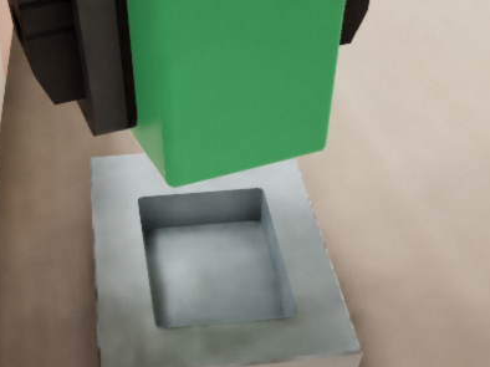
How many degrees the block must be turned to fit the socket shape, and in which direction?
15° clockwise
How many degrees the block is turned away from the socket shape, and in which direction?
15° counterclockwise
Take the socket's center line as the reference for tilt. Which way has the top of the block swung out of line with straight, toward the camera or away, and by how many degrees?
Away from the camera, 4°
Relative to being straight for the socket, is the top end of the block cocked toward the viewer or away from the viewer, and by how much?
Away from the viewer, 4°
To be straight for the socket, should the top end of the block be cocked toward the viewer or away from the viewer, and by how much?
Toward the viewer, 4°
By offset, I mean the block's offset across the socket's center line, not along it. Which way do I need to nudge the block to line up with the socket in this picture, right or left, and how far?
Right, 2.0 mm
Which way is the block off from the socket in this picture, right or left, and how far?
Left, 2.0 mm
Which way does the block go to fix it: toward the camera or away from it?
Away from the camera, 0.7 mm.
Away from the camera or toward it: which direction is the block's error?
Toward the camera.
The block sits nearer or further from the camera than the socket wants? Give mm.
Nearer, 0.7 mm.
